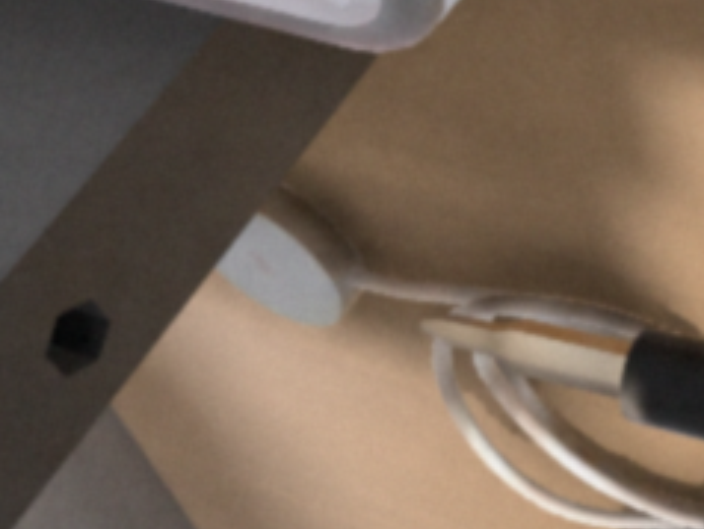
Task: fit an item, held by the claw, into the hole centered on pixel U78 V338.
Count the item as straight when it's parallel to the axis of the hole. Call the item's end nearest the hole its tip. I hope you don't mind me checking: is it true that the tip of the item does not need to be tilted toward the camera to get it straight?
Yes

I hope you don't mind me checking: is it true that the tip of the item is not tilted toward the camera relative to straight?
No

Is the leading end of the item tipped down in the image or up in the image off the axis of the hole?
down

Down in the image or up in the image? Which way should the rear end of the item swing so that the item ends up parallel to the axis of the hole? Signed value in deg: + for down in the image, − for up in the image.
3
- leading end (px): (424, 323)
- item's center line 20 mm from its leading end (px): (660, 378)
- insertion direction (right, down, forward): [-0.87, -0.19, 0.47]
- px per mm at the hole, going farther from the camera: 9.0
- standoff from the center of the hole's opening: 33.6 mm
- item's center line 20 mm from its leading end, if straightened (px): (643, 388)
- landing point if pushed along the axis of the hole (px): (116, 231)
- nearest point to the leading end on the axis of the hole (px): (385, 443)
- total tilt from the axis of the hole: 7°
